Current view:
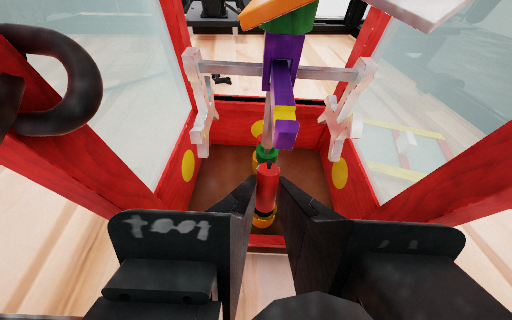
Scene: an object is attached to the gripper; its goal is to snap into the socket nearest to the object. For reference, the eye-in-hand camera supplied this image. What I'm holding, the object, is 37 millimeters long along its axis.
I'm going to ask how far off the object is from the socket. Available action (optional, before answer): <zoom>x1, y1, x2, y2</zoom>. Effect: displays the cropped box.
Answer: <zoom>200, 130, 310, 240</zoom>
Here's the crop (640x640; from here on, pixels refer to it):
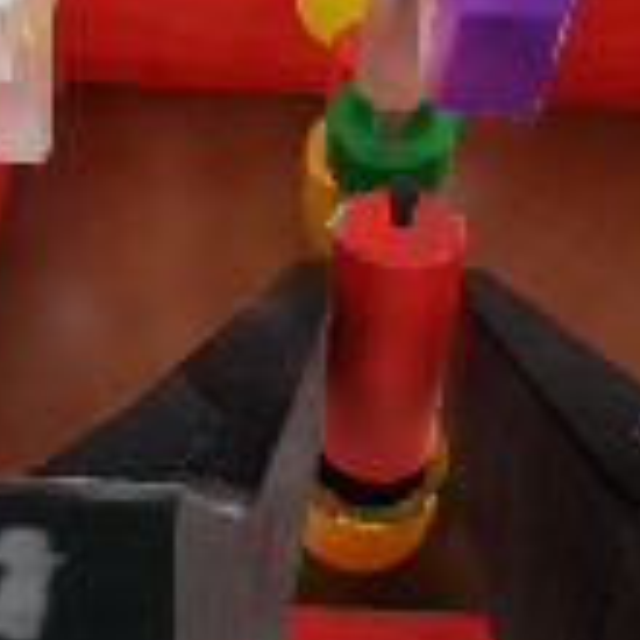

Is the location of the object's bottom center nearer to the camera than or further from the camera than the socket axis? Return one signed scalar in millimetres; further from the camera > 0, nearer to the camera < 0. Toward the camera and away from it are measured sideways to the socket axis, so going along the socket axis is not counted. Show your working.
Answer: Bottom at (374, 439), socket at (368, 445)
Gap along the axis ≈ 4.2 mm
Pushed straight in, it lands at (372, 452)
Its miss has a component of 6.4 px nearer to the camera
Scale that way ≈ 7.65 px/mm
Offset = 6.4 / 7.65 = 0.8 mm
So: -0.8

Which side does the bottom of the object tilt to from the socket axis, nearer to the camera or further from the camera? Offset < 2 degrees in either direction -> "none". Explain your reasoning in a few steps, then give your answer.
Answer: Bottom at (374, 439)
30 mm back along its center line: (398, 237)
If it were straight, that would be at (397, 313)
The difference has a component of 84.6 px further from the camera
At about 8.37 px/mm, that's 84.6 / 8.37 = 10.1 mm
Its upper end leans asin(10.1 / 30) = 20° that way, so its bottom points nearer to the camera
So: Nearer

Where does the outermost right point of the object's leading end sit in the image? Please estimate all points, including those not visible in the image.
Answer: (432, 448)

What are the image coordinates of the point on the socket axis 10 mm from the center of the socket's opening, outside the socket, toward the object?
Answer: (374, 411)

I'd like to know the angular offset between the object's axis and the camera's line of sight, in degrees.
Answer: 43 degrees

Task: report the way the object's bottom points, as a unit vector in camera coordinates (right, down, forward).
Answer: [-0.06, 0.85, 0.53]

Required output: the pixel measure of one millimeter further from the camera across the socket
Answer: 7.6

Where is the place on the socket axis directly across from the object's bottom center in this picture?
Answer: (371, 431)
